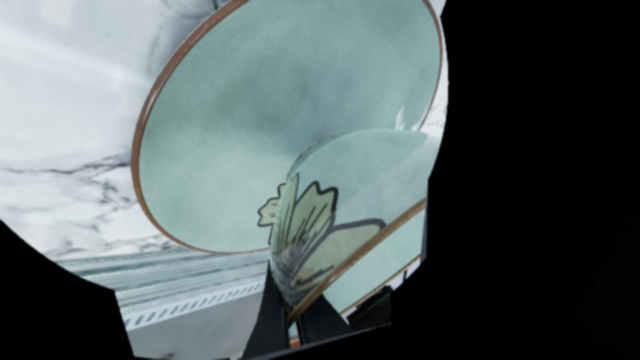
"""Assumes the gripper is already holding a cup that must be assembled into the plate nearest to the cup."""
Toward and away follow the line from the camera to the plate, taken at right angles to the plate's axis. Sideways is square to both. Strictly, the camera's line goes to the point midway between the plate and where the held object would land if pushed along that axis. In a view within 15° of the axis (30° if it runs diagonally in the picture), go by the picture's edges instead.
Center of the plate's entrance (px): (321, 160)
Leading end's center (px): (323, 168)
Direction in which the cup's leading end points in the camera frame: [-0.53, -0.68, 0.51]
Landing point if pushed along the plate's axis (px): (312, 154)

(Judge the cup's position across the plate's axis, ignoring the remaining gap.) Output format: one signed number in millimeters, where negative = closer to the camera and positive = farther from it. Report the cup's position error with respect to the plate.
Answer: -11.6

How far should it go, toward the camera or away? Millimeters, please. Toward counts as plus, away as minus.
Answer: -11.6 mm
